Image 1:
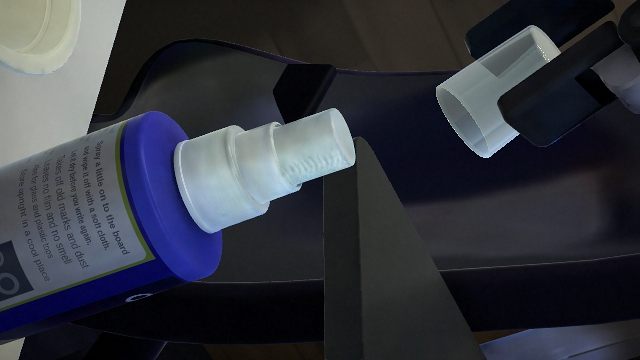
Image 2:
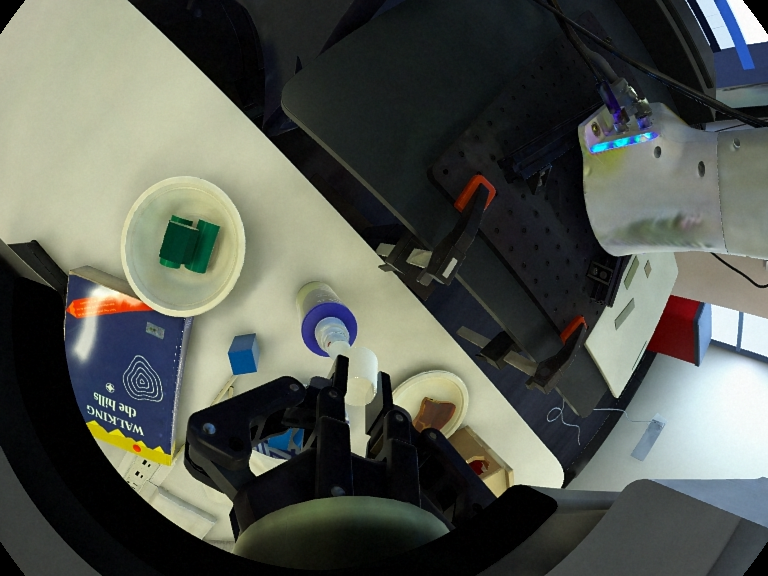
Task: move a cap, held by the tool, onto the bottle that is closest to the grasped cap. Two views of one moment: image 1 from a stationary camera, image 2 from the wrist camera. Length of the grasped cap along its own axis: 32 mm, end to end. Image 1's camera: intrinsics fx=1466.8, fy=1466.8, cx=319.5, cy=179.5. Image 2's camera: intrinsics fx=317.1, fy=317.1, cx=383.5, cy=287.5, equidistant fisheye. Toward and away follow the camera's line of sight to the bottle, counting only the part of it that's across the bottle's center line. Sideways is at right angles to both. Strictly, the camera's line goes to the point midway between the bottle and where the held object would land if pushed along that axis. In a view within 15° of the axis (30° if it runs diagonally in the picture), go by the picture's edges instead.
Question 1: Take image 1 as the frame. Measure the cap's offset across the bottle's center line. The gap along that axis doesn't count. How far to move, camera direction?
2 mm toward the camera.

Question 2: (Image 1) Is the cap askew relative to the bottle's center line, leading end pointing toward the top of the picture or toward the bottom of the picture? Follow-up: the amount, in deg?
16° down

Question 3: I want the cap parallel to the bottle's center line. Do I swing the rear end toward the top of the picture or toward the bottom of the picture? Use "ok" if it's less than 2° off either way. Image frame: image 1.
Down

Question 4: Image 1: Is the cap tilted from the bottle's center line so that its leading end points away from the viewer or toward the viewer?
Away

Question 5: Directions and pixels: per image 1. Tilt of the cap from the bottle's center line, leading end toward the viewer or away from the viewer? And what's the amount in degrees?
6° away

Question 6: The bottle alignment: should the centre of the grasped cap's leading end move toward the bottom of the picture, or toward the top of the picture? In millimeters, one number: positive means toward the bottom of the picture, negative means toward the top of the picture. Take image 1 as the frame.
-7

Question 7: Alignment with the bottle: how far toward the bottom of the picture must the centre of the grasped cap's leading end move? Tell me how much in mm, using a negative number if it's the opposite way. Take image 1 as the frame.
-7
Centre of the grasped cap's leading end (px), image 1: (462, 122)
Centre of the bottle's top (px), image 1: (344, 136)
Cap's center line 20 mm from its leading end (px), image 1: (520, 80)
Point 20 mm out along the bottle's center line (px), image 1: (410, 112)
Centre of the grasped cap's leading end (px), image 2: (358, 362)
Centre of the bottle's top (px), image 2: (339, 351)
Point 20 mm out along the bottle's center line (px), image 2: (344, 361)
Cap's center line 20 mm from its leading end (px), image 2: (357, 380)
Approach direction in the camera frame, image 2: [-0.30, -0.17, 0.94]
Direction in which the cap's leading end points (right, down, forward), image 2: [-0.05, -0.32, 0.95]
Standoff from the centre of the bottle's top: 33 mm
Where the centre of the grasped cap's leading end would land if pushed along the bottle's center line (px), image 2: (348, 345)
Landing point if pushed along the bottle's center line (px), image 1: (355, 159)
